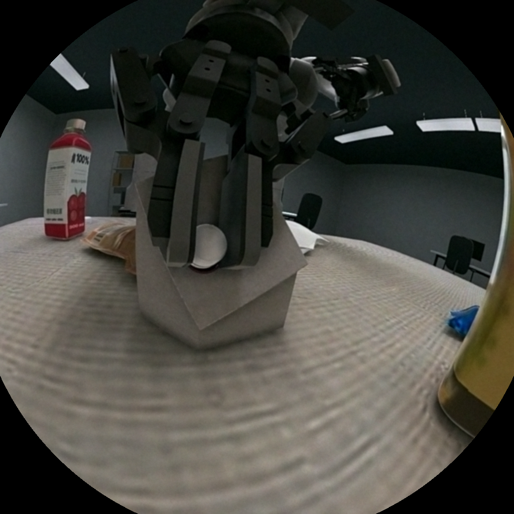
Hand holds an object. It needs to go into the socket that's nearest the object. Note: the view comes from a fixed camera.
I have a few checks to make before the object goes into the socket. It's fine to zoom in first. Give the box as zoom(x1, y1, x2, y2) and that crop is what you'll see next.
zoom(160, 200, 260, 300)
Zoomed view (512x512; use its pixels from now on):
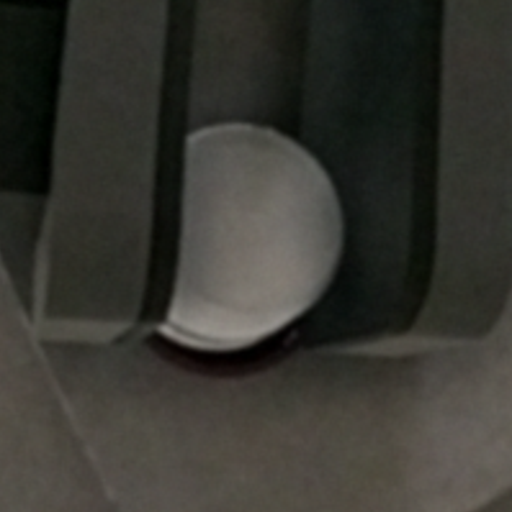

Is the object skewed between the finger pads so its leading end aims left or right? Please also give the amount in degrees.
0 degrees

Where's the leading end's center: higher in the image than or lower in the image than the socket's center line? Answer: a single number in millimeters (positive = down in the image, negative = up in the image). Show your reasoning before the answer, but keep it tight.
Leading end at (214, 252), socket at (223, 275)
Gap along the axis ≈ 9.7 mm
Pushed straight in, it lands at (202, 281)
Its miss has a component of 7.6 px down in the image
Scale that way ≈ 12.12 px/mm
Offset = 7.6 / 12.12 = 0.6 mm
=> 0.6

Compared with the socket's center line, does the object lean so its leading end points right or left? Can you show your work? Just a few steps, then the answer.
Leading end at (214, 252)
10 mm back along its center line: (249, 218)
If it were straight, that would be at (230, 212)
The difference has a component of 20.0 px right
At about 16.04 px/mm, that's 20.0 / 16.04 = 1.2 mm
Its rear end leans asin(1.2 / 10) = 7° that way, so its leading end points left
=> left

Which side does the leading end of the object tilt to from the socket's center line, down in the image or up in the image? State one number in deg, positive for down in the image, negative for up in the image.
-1
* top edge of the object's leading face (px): (222, 157)
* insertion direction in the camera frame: [-0.36, 0.20, 0.91]
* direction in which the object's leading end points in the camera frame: [-0.48, 0.17, 0.86]
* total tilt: 7 degrees
